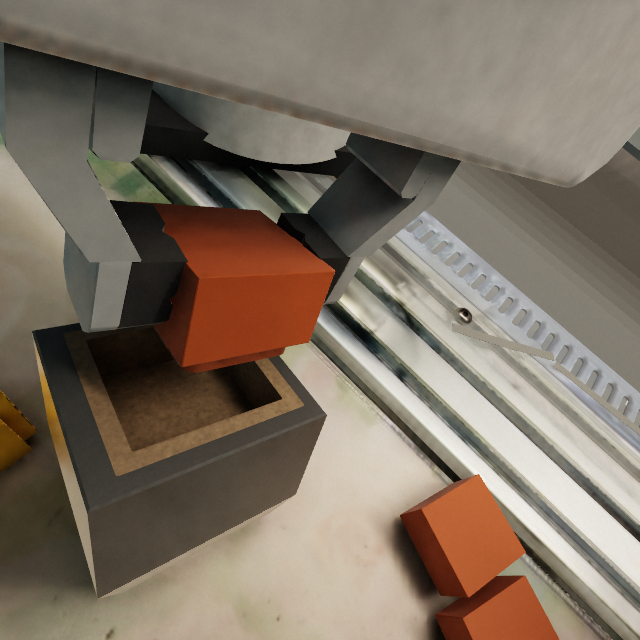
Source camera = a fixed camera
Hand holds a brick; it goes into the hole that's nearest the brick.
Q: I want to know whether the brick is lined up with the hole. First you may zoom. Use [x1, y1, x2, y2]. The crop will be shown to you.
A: [30, 140, 420, 530]
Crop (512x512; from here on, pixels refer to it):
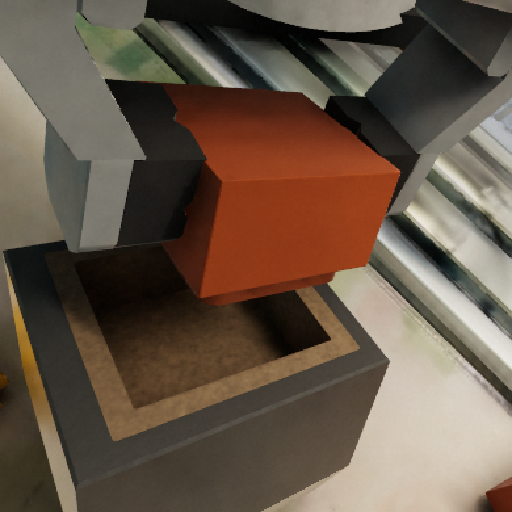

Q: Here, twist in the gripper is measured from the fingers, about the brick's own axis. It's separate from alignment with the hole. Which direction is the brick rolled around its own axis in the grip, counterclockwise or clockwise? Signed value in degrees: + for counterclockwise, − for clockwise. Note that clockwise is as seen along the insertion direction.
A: 0

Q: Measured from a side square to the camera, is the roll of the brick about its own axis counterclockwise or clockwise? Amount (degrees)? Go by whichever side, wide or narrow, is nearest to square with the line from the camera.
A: 34° counterclockwise

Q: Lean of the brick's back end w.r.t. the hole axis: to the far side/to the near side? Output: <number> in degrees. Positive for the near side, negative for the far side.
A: -5

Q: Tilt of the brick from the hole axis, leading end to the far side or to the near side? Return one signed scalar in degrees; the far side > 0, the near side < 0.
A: -5

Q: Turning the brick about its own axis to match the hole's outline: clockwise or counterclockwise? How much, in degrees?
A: 1° clockwise

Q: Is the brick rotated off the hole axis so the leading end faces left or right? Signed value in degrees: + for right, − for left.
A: -4

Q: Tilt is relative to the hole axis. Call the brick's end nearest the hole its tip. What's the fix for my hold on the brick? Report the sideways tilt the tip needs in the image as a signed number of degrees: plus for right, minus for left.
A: 4°

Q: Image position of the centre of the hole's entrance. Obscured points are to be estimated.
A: (203, 301)

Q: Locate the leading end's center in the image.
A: (241, 249)

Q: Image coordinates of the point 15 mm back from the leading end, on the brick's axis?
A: (258, 177)

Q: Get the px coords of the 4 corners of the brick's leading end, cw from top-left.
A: (141, 216), (270, 205), (340, 281), (202, 311)

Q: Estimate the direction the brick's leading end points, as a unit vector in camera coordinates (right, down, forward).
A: [-0.31, 0.82, 0.48]

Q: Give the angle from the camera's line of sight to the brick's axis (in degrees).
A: 56

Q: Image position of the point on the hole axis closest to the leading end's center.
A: (208, 247)

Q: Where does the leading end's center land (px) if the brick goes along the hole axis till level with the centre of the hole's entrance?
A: (234, 302)

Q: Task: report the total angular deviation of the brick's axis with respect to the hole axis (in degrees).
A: 6
